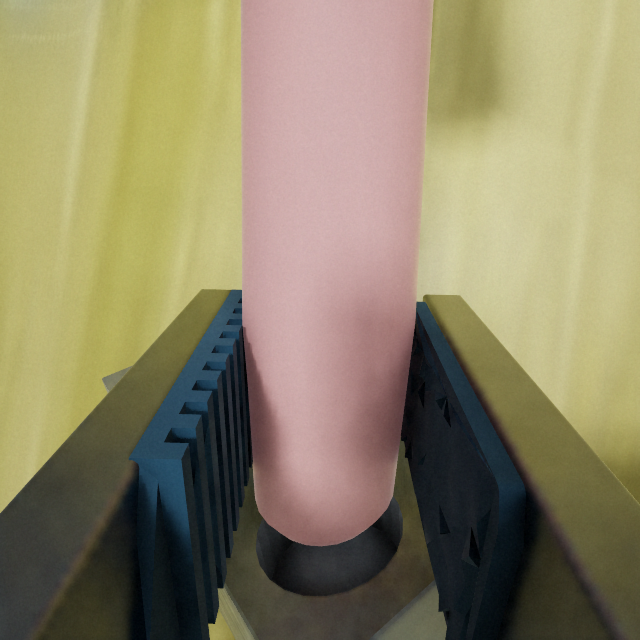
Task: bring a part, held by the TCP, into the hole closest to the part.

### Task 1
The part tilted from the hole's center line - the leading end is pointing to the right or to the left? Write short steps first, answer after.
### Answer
Leading end at [324, 499]
50 mm back along its center line: [327, 207]
If it were straight, that would be at [279, 212]
The difference has a component of 48.9 px to the right
At about 8.18 px/mm, that's 48.9 / 8.18 = 6.0 mm
Its rear end leans asin(6.0 / 50) = 7° that way, so its leading end points to the left
Answer: left
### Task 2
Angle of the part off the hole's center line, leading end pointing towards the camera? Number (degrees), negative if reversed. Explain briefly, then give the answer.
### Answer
If it were straight, the part would be seen about 41° from end-on
It's seen about 42° from end-on
Its rear end leans 42 - 41 = 1° further from the camera, so its leading end points nearer to the camera
Answer: 1
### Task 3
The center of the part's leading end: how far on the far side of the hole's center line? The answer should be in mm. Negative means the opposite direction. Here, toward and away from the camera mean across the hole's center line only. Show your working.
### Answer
Leading end at [324, 499], hole at [329, 526]
Gap along the axis ≈ 4.4 mm
Pushed straight in, it lands at [327, 517]
Its miss has a component of 9.0 px further from the camera
Scale that way ≈ 4.86 px/mm
Offset = 9.0 / 4.86 = 1.9 mm
Answer: 1.9
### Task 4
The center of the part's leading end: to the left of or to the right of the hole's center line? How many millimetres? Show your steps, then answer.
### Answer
Leading end at [324, 499], hole at [329, 526]
Gap along the axis ≈ 4.4 mm
Pushed straight in, it lands at [327, 517]
Its miss has a component of 0.1 px to the left
Scale that way ≈ 5.76 px/mm
Offset = 0.1 / 5.76 = 0.0 mm
Answer: 0.0 mm
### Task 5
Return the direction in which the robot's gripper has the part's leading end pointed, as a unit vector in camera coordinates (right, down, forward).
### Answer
[0.00, 0.89, 0.45]
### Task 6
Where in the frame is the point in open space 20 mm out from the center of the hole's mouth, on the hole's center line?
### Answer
[315, 437]
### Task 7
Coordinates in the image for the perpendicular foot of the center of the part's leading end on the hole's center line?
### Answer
[326, 508]
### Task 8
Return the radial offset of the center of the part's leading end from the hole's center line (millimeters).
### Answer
1.8 mm
